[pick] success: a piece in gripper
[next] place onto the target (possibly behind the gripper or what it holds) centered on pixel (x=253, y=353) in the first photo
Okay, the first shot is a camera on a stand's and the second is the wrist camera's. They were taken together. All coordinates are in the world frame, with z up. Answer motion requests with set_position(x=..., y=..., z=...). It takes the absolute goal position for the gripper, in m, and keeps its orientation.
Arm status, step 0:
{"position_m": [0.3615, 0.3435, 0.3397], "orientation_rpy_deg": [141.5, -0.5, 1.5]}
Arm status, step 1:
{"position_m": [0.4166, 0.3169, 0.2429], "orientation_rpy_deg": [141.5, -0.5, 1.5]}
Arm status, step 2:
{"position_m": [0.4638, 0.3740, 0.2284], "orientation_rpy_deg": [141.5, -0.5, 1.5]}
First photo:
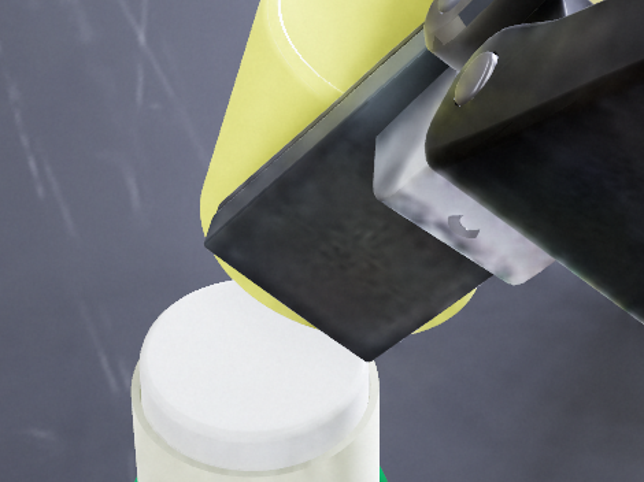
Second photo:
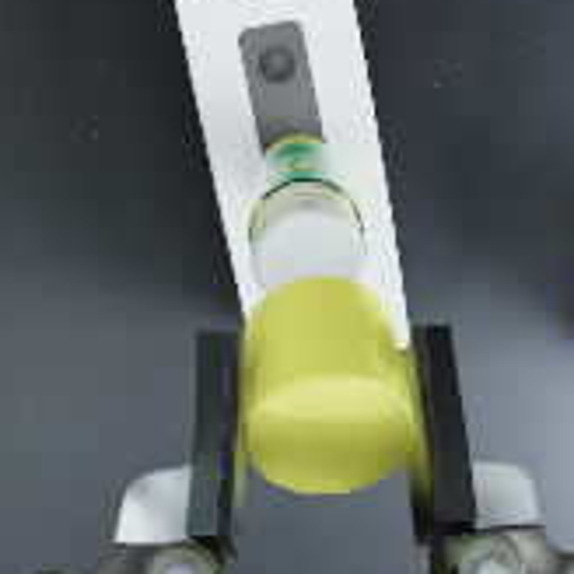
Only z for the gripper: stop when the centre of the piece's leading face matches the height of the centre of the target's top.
set_position(x=0.4638, y=0.3740, z=0.2096)

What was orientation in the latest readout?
[141.5, -0.5, 1.5]

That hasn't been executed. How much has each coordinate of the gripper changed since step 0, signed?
[0.1023, 0.0305, -0.1113]
